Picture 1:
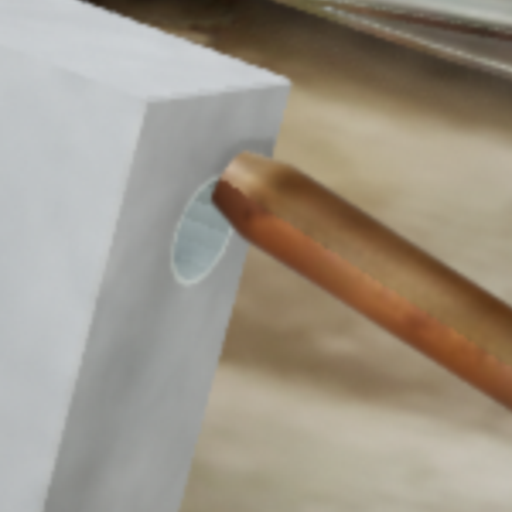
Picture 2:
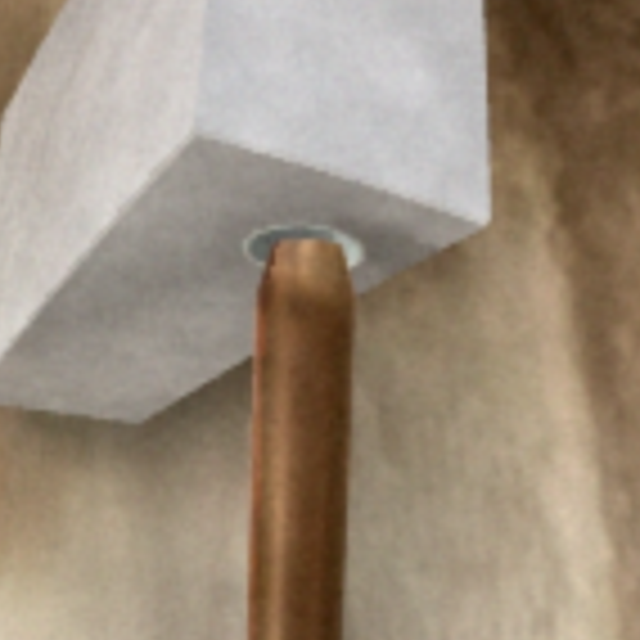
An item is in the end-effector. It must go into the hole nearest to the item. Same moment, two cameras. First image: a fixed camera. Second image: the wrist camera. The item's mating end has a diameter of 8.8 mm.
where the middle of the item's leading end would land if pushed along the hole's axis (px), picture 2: [308, 215]
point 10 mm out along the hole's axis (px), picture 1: [288, 263]
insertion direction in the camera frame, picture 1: [-0.89, -0.32, 0.32]
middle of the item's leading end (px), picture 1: [229, 177]

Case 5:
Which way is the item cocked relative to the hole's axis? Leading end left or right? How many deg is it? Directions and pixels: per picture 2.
left, 1 degree

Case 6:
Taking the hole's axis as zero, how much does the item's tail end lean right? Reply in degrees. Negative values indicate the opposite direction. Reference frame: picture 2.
+1
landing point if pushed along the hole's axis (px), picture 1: [204, 167]
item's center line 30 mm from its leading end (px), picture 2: [295, 575]
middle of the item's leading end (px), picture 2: [307, 244]
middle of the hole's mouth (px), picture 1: [204, 230]

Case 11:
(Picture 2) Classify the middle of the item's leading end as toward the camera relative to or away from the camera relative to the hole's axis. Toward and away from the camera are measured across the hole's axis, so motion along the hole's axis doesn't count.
toward

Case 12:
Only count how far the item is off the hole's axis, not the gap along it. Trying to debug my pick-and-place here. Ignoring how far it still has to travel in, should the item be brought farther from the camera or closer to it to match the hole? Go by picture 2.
Farther
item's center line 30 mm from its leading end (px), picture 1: [480, 339]

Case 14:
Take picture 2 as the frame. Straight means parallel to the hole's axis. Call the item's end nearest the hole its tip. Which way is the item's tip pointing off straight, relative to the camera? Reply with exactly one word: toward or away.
toward

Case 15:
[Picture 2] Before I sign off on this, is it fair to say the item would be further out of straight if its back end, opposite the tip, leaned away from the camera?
Yes
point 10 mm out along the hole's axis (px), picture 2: [299, 345]
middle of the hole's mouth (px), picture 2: [303, 250]
